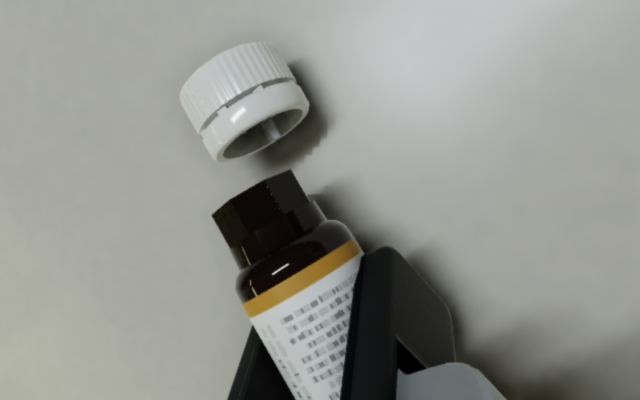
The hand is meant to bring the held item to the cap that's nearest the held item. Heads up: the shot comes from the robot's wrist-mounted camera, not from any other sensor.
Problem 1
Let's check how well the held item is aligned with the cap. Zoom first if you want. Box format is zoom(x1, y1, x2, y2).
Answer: zoom(70, 60, 410, 400)
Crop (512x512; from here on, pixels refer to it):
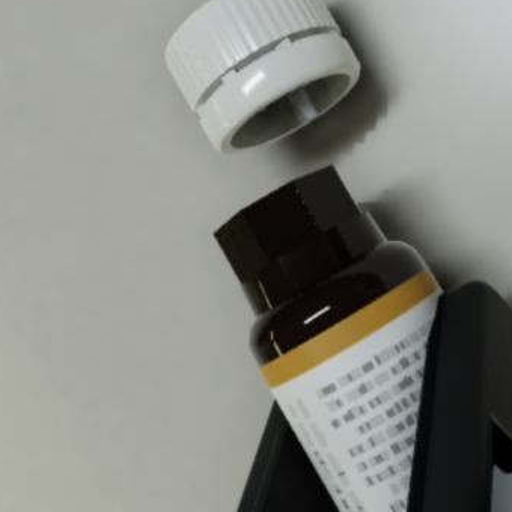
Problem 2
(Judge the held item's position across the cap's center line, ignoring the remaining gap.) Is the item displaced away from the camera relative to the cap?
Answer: No
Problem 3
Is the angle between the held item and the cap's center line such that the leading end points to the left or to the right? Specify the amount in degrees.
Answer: 0.2° left
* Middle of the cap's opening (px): [291, 112]
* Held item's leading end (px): [276, 200]
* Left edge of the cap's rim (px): [231, 146]
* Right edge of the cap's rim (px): [351, 78]
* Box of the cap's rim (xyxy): [230, 73, 350, 148]
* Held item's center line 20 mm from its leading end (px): [357, 339]
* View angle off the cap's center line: 75.6°
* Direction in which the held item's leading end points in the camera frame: [-0.51, -0.86, 0.07]
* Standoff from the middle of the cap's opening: 10.5 mm
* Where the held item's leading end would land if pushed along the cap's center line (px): [235, 129]
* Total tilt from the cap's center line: 0.6°
